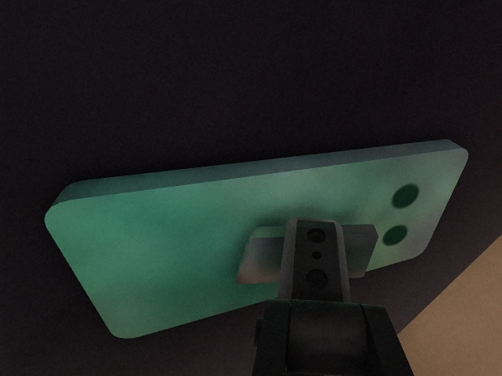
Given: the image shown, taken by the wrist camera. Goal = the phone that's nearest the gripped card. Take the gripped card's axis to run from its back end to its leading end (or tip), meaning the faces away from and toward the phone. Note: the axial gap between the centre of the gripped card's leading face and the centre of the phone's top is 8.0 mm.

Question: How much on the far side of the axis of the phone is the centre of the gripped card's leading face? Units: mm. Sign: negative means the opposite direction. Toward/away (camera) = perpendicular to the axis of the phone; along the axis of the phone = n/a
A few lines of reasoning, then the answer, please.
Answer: Leading end at (304,249), phone at (306,239)
Gap along the axis ≈ 8.0 mm
Pushed straight on, it lands at (299,236)
Its miss has a component of 6.0 px closer to the camera
Scale that way ≈ 1.37 px/mm
Offset = 6.0 / 1.37 = 4.4 mm
Final answer: -4.4
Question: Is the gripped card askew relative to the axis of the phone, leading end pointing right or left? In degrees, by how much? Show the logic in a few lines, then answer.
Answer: Leading end at (304,249)
10 mm back along its center line: (306,269)
If it were straight, that would be at (312,268)
The difference has a component of 5.7 px left
At about 2.45 px/mm, that's 5.7 / 2.45 = 2.3 mm
Its back end leans asin(2.3 / 10) = 13° that way, so its leading end points right
Final answer: Right, 13°
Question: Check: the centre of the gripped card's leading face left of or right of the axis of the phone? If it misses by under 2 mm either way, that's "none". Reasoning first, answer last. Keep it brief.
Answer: Leading end at (304,249), phone at (306,239)
Gap along the axis ≈ 8.0 mm
Pushed straight on, it lands at (299,236)
Its miss has a component of 5.9 px left
Scale that way ≈ 2.13 px/mm
Offset = 5.9 / 2.13 = 2.8 mm
Final answer: Left
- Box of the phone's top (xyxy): [34, 146, 474, 345]
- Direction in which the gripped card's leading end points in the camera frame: [-0.10, -0.52, 0.85]
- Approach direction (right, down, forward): [-0.34, -0.48, 0.81]
